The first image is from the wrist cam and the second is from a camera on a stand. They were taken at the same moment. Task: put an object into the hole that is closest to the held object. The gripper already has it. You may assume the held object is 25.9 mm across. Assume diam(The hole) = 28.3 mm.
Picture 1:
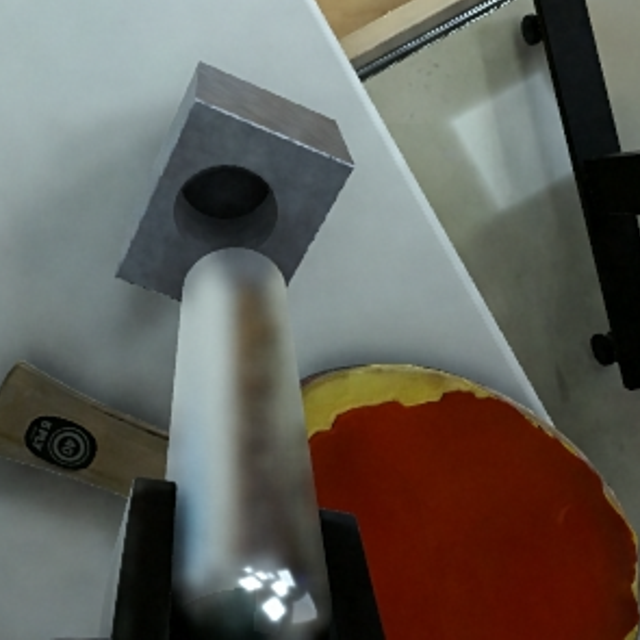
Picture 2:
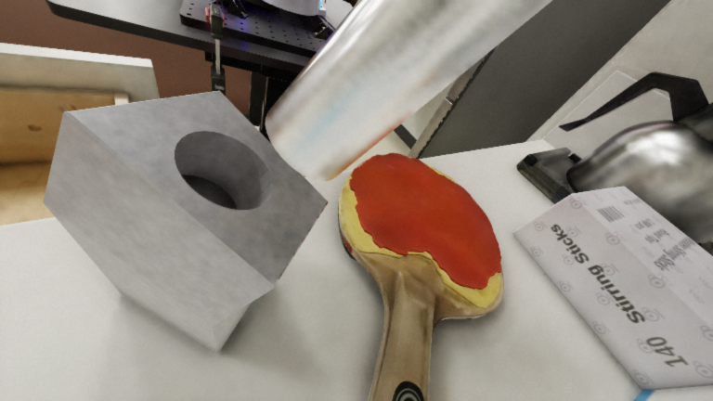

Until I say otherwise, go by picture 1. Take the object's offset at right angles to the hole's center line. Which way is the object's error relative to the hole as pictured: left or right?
Right

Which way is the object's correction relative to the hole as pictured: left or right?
Left

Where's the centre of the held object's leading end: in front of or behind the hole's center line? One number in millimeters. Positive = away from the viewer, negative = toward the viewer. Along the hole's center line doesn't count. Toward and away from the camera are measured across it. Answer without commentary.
11.7

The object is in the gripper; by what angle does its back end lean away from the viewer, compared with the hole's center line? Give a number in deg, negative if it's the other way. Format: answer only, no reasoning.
1

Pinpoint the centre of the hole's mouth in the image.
(225, 212)

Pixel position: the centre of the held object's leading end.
(234, 289)

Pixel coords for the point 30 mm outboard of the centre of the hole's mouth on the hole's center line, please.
(226, 271)

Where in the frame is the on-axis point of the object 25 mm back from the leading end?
(236, 352)

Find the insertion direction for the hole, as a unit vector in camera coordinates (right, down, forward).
[-0.04, -0.40, 0.92]

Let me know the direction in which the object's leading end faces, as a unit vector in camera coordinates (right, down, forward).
[-0.04, -0.41, 0.91]

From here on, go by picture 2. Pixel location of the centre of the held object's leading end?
(302, 147)

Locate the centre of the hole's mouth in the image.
(230, 169)

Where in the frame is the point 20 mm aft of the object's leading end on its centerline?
(350, 99)

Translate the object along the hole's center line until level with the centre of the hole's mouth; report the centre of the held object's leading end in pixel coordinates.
(266, 183)

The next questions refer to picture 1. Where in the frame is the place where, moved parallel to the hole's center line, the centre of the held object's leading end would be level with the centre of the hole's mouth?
(233, 250)
